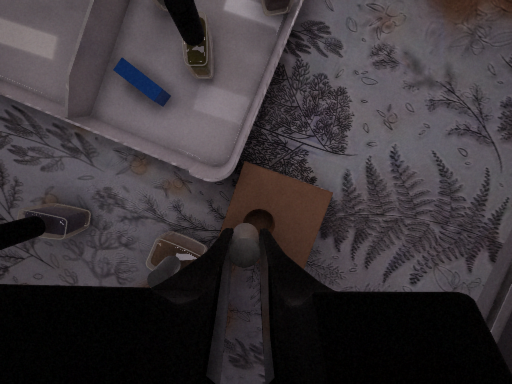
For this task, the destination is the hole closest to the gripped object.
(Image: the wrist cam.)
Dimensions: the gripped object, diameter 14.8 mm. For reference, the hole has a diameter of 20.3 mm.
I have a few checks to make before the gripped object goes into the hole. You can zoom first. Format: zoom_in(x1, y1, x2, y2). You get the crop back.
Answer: zoom_in(190, 170, 300, 280)
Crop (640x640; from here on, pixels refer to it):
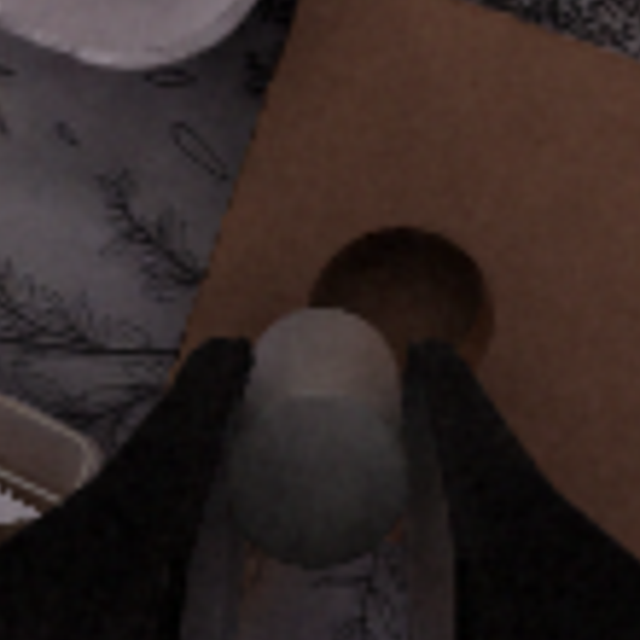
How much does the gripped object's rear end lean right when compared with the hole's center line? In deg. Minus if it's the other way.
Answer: -1
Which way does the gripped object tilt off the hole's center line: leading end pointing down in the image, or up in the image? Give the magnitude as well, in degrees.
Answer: 0°
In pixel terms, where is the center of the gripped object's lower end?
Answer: x=321, y=382
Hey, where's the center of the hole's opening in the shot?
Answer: x=400, y=319
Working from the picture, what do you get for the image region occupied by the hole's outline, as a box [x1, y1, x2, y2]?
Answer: [307, 227, 494, 410]
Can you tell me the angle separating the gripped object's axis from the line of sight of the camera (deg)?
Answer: 16
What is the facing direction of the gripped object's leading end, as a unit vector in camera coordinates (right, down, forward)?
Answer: [-0.02, -0.12, 0.99]
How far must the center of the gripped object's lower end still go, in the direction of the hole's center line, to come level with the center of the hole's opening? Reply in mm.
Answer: Unclear from nearly end-on: about 16 to 35 mm. A look from the side would settle it.
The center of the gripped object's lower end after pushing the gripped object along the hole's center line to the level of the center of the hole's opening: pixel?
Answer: x=322, y=331
